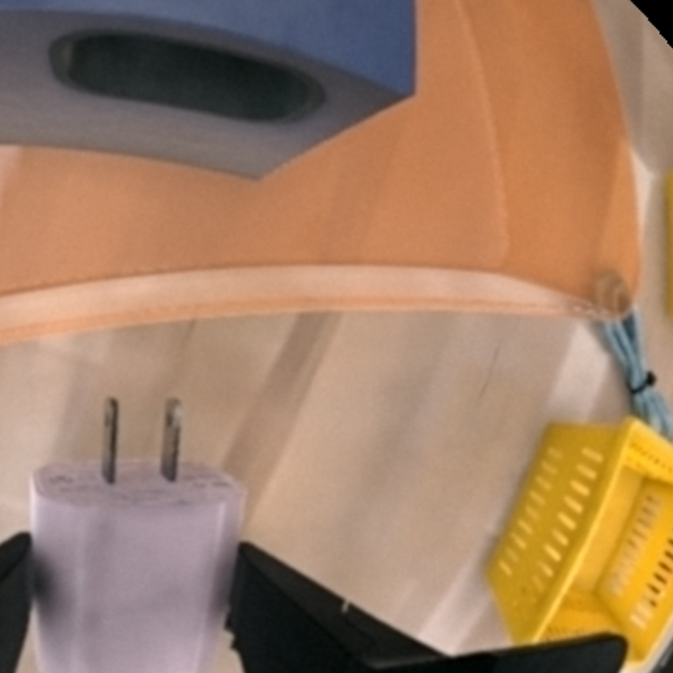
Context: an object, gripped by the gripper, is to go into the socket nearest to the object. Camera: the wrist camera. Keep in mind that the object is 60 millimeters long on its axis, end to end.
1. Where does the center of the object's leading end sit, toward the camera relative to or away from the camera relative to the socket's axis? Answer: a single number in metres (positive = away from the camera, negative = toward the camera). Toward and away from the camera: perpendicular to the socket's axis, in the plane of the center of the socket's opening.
0.0003
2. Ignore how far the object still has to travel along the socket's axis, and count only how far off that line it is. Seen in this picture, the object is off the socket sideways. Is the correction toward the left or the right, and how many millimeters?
Toward the left, 0.7 mm
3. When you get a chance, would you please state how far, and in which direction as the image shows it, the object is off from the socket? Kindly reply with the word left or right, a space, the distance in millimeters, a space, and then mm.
right 0.7 mm
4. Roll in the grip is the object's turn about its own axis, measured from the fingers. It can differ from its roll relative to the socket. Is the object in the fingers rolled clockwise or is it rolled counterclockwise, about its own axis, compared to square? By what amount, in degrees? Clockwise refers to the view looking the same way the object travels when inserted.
clockwise, 13°
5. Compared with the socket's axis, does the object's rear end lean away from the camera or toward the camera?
toward
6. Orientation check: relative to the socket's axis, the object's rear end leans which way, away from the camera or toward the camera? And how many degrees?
toward, 3°
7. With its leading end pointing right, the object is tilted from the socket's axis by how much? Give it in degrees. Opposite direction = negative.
-6
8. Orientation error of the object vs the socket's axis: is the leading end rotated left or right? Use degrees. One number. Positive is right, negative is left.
-6
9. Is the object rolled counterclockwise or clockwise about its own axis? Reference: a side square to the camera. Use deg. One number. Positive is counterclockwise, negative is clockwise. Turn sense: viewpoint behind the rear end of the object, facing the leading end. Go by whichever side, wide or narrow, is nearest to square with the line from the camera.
-17
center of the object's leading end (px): (143, 397)
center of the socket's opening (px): (185, 80)
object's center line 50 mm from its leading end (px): (128, 617)
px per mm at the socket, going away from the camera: 2.0
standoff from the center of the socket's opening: 0.0641 m
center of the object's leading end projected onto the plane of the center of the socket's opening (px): (189, 81)
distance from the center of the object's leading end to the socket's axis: 0.0008 m
